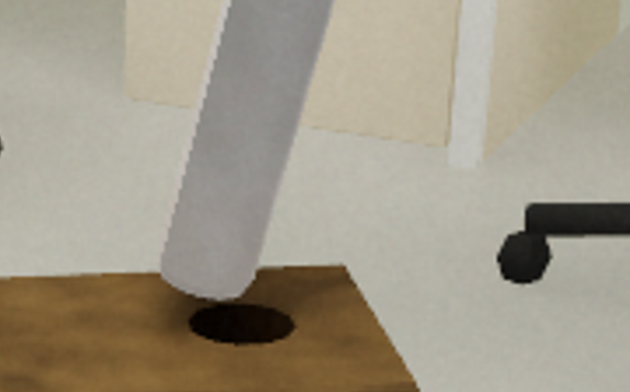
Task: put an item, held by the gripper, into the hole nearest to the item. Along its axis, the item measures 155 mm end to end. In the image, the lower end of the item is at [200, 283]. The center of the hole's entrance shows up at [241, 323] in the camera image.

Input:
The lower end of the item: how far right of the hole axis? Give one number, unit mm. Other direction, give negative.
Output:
-3
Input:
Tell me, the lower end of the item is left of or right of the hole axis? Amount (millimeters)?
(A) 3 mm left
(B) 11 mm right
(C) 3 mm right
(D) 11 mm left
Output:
A
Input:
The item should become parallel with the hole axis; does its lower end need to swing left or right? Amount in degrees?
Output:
13° right
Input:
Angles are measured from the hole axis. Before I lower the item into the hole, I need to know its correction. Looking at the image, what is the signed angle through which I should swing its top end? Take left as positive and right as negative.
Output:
13°
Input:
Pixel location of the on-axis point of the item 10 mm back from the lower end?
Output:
[232, 168]
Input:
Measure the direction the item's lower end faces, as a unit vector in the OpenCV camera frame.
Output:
[-0.22, 0.83, 0.51]
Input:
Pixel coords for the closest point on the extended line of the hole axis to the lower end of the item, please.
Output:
[243, 288]
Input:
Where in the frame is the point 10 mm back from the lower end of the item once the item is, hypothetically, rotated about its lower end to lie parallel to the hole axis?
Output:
[204, 162]
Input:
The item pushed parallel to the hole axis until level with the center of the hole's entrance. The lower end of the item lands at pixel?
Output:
[198, 318]
